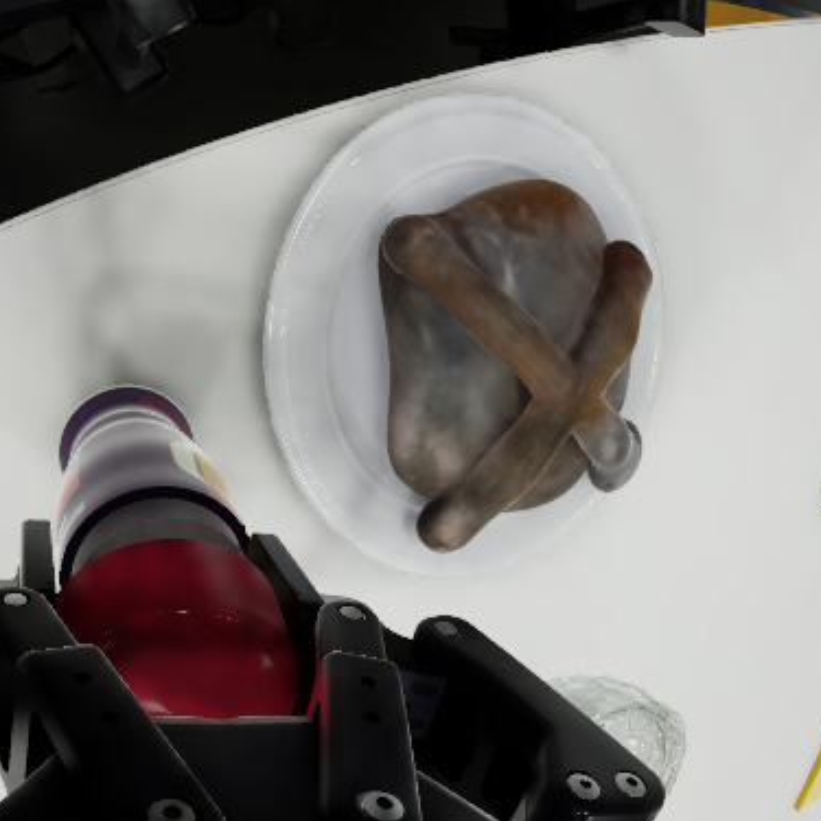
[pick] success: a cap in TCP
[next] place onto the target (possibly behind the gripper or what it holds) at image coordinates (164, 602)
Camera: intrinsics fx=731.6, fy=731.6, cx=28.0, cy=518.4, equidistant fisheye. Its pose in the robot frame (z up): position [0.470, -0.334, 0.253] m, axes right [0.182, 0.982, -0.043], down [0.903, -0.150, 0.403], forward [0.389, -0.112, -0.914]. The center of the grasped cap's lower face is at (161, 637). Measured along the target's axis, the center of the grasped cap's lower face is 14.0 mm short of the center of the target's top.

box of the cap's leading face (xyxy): [41, 537, 278, 719]
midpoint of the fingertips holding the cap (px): (147, 557)
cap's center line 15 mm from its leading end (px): (170, 688)
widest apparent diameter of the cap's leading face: 240 px
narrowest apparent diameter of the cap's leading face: 178 px
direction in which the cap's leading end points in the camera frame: [0.02, -0.53, 0.85]
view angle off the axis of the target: 31 degrees
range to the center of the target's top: 16.7 cm
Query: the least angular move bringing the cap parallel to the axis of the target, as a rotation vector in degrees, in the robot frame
[0, -8, 0]
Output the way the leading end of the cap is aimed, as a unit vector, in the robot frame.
[-0.14, 0.00, -0.99]
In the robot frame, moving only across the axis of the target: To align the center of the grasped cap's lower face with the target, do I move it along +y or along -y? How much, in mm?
2 mm +y
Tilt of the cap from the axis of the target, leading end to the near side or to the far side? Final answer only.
near side
